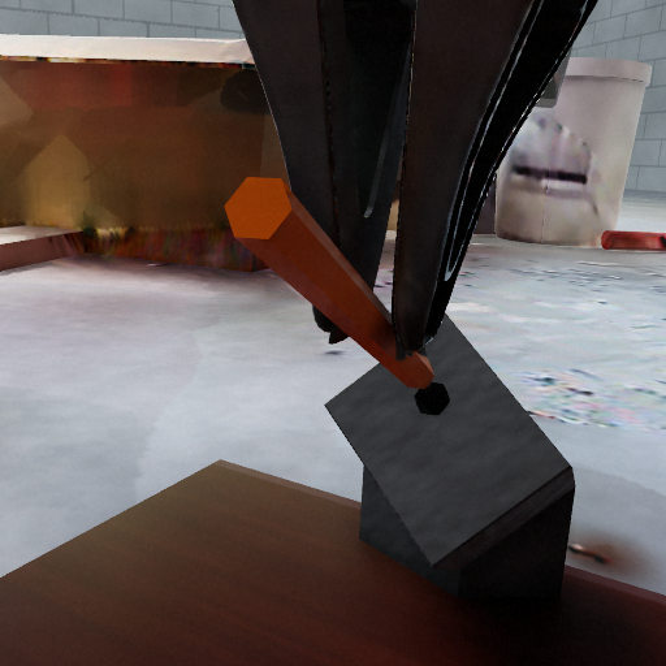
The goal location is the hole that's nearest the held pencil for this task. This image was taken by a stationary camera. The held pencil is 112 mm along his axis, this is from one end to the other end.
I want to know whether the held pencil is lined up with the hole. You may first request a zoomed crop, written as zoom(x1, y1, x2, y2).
zoom(400, 310, 540, 450)
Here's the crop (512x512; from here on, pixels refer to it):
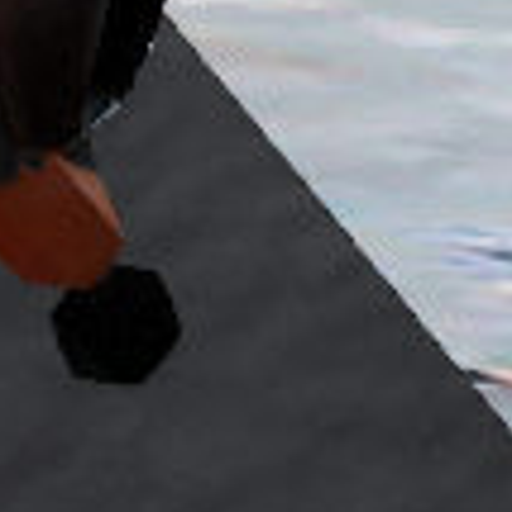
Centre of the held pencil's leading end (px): (108,279)
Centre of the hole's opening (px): (115,324)
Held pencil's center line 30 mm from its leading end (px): (25,193)
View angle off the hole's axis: 17°
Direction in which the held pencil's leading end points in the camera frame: [0.29, 0.24, 0.93]
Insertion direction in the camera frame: [0.33, 0.31, 0.89]
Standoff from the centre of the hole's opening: 15.1 mm
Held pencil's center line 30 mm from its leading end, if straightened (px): (3,156)
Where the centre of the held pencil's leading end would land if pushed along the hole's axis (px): (150,327)
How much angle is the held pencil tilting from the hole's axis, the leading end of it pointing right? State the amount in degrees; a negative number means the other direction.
-2
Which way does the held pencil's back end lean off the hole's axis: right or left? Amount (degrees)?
Right, 2°
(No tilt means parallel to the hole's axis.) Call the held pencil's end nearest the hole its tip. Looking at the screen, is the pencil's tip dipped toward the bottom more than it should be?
No
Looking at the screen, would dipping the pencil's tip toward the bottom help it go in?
Yes
